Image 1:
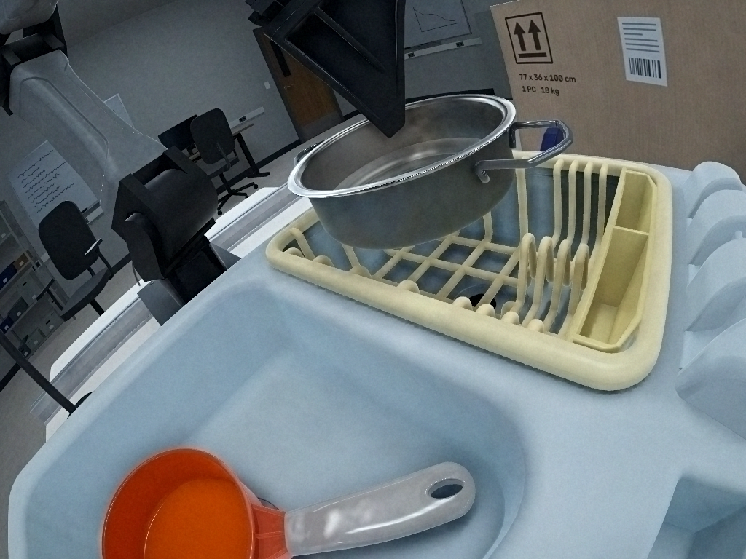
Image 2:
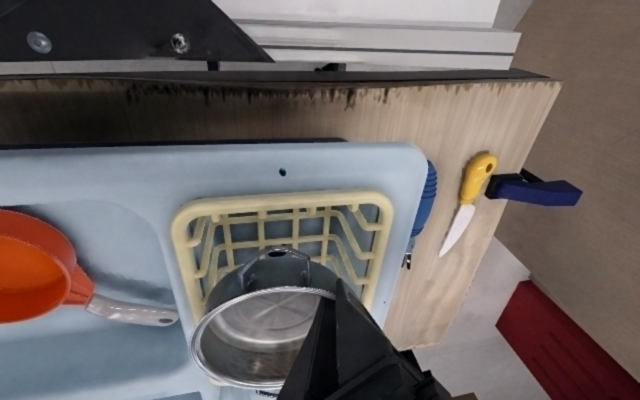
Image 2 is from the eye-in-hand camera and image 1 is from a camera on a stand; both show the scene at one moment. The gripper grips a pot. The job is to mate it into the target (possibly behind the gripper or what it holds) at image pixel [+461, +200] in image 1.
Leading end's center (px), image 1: (417, 191)
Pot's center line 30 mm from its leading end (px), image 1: (396, 132)
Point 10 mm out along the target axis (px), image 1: (456, 181)
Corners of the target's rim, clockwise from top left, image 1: (267, 246), (398, 153), (659, 169), (634, 364)
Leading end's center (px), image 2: (278, 303)
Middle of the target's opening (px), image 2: (290, 307)
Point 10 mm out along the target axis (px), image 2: (292, 319)
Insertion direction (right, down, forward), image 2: [-0.21, -0.54, 0.81]
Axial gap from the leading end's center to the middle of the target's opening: 8 mm
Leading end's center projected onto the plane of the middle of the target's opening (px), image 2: (277, 293)
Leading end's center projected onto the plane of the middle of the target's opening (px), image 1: (422, 206)
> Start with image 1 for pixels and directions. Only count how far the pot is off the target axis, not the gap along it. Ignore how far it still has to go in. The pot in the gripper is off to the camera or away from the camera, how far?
Away from the camera, 3 mm.
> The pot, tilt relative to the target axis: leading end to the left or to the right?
Right
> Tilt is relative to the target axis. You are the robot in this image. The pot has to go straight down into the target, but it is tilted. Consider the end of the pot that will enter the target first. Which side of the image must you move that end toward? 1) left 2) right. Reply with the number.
1
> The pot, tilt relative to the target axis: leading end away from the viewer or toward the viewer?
Away
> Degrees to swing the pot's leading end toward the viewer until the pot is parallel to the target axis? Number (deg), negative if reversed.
3
